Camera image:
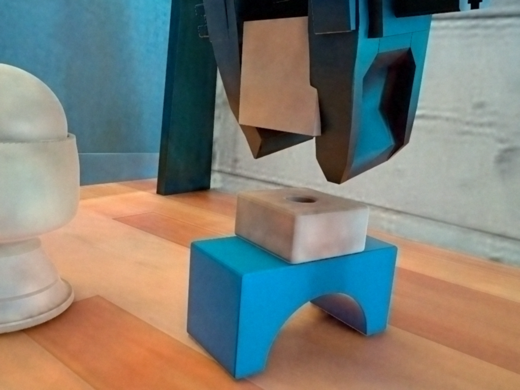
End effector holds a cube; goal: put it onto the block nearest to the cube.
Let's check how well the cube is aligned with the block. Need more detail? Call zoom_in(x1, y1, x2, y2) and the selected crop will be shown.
zoom_in(190, 70, 440, 320)
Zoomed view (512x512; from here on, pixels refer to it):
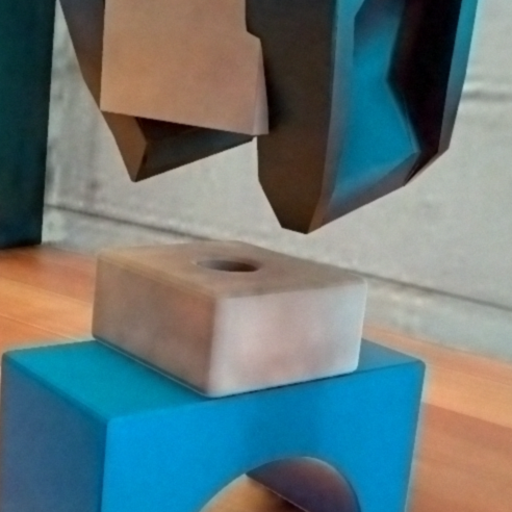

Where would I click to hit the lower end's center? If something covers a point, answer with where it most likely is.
x=242, y=120

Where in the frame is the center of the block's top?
x=229, y=262

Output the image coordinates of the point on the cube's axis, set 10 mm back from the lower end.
x=248, y=48

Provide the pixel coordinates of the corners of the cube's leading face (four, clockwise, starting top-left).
x=98, y=110, x=234, y=108, x=387, y=129, x=252, y=135

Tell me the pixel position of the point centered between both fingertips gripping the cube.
x=257, y=181

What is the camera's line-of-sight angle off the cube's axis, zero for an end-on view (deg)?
85

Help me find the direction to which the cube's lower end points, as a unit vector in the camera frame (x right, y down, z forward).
[-0.06, 0.97, 0.23]

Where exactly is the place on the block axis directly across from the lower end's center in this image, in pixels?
x=243, y=120

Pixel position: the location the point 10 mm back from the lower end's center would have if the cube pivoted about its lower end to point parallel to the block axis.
x=249, y=48

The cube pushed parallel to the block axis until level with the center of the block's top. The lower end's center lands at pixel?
x=228, y=262

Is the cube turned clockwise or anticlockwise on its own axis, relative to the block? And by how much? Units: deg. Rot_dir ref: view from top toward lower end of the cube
7° anticlockwise

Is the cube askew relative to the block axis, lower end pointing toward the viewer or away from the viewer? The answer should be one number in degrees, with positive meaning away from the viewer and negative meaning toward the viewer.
1

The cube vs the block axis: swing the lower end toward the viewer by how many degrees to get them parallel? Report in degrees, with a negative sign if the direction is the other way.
1

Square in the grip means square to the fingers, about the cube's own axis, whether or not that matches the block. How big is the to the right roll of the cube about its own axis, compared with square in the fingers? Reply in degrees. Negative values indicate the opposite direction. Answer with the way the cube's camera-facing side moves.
6
